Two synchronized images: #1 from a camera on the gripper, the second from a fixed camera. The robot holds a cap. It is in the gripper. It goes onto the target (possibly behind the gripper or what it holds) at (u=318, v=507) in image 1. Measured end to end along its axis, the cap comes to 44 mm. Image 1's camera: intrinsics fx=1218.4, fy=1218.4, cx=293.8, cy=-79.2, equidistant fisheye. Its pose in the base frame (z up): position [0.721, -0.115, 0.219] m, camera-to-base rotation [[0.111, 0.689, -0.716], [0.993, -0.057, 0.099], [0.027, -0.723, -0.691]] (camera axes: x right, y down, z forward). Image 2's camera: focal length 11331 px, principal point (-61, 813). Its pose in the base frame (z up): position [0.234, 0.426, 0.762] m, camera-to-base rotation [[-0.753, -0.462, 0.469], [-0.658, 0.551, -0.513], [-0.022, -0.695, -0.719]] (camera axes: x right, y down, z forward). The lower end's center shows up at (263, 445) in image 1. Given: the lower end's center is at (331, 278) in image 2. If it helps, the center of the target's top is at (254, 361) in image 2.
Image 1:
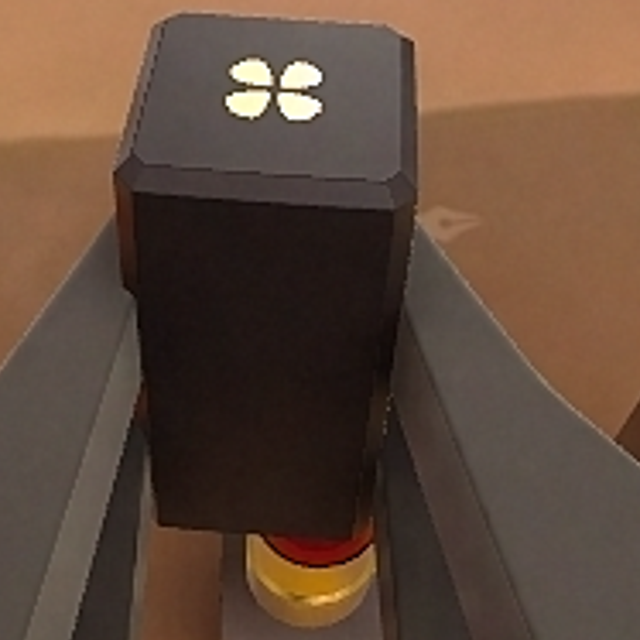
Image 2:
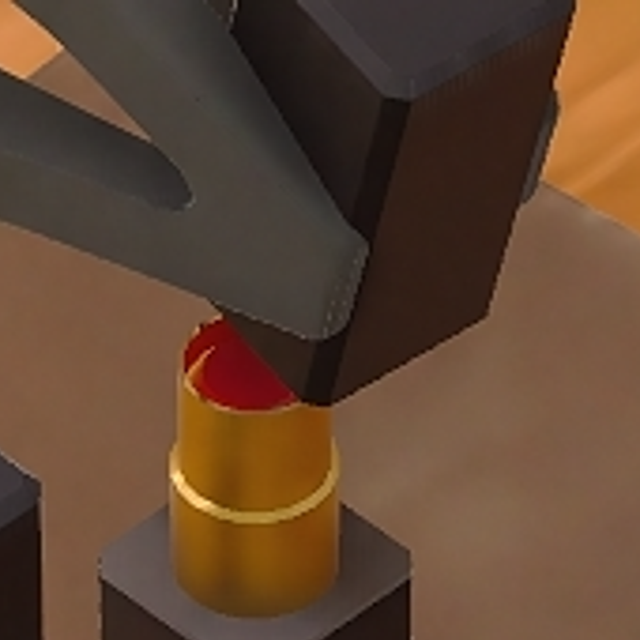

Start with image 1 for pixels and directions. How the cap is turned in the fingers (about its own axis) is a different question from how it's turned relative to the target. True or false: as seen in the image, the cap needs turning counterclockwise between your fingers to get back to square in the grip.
True
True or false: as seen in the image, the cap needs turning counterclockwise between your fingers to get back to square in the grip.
True
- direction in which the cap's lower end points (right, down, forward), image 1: [-0.03, 0.86, 0.50]
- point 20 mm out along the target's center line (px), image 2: (254, 188)
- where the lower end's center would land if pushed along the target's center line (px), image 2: (331, 351)
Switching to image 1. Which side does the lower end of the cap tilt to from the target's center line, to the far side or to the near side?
near side
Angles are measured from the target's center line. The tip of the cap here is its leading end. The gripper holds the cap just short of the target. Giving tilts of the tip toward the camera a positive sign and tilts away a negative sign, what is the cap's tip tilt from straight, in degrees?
+13.5°
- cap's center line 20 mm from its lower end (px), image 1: (268, 310)
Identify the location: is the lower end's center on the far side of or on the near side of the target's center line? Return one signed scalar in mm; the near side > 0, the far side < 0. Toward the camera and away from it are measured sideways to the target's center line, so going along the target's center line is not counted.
-3.2
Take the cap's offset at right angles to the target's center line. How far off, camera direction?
3.2 mm too far from the camera.
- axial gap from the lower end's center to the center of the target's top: 8.5 mm
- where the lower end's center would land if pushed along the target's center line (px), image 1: (263, 475)
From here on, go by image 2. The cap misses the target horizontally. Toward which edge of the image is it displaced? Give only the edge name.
right
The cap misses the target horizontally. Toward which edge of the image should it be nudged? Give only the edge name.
left
